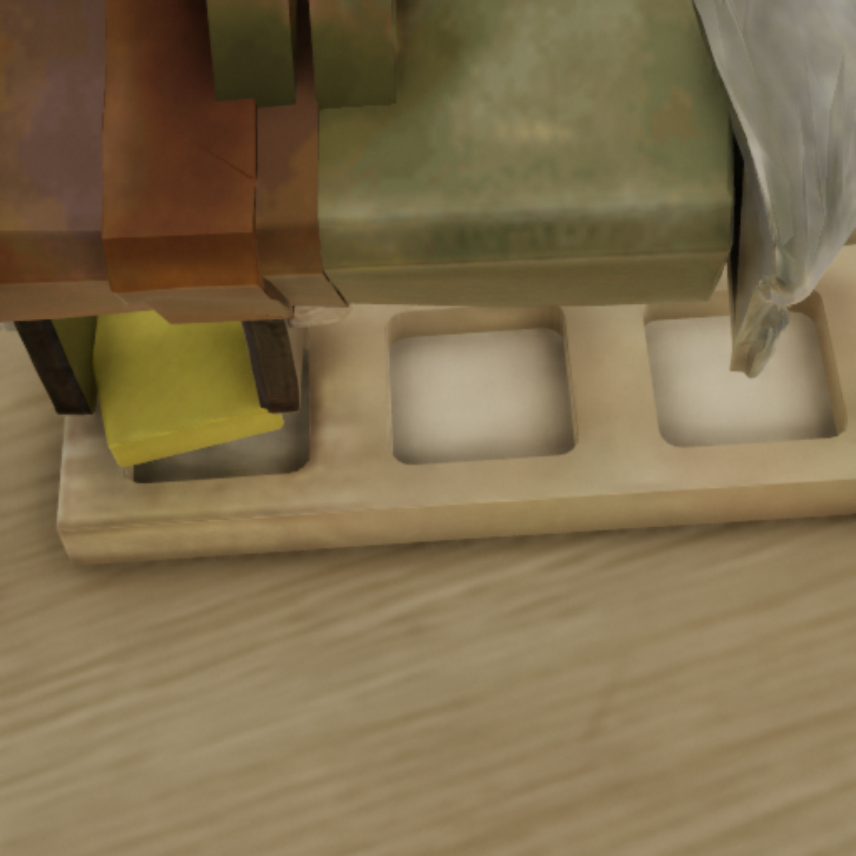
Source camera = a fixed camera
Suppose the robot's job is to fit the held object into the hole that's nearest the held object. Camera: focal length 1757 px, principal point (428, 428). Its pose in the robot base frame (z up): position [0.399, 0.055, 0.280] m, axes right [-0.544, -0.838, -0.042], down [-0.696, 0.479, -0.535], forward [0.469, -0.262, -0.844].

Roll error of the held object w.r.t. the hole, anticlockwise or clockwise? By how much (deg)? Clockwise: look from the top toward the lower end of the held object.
Anticlockwise, 11°
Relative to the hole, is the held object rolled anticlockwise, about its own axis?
Yes
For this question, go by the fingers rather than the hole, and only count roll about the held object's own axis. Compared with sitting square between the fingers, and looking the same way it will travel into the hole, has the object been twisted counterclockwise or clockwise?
counterclockwise
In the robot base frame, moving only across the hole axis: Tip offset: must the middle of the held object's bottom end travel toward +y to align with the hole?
No
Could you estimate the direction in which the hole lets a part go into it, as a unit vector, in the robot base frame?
[0.00, 0.00, -1.00]
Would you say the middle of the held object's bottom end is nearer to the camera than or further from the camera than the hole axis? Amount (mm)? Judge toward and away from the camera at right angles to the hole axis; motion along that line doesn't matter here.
Further, 1.7 mm
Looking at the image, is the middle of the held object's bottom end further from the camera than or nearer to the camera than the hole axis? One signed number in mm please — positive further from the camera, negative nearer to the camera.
1.7
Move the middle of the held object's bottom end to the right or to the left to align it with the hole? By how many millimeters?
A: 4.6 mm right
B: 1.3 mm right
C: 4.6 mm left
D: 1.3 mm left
A
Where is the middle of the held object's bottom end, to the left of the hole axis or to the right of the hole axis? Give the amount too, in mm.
Left, 4.6 mm
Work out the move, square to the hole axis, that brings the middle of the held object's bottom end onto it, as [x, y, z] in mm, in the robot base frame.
[-2.9, -3.9, 0.0]
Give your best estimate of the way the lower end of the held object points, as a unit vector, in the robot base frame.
[0.12, -0.09, -0.99]
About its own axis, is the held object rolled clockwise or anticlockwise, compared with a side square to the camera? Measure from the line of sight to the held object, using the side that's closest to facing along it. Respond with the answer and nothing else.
Clockwise
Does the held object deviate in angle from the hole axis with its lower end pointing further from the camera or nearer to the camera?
Further
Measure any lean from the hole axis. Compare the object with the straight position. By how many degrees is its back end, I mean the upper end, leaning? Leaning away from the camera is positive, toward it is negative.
-8°
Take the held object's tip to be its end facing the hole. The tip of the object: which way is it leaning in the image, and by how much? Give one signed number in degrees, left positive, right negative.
-3°
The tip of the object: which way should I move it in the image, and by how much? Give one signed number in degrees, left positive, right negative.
3°
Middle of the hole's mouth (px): (217, 398)
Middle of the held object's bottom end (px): (188, 381)
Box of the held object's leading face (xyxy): [94, 295, 285, 470]
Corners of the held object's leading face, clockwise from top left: (94, 334), (253, 295), (285, 429), (120, 470)
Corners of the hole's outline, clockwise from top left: (130, 328), (308, 316), (310, 472), (122, 484)
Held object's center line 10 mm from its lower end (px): (178, 358)
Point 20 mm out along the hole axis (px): (202, 338)
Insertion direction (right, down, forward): [0.04, 0.54, 0.84]
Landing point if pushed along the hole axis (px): (192, 397)
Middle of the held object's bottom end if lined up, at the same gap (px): (213, 382)
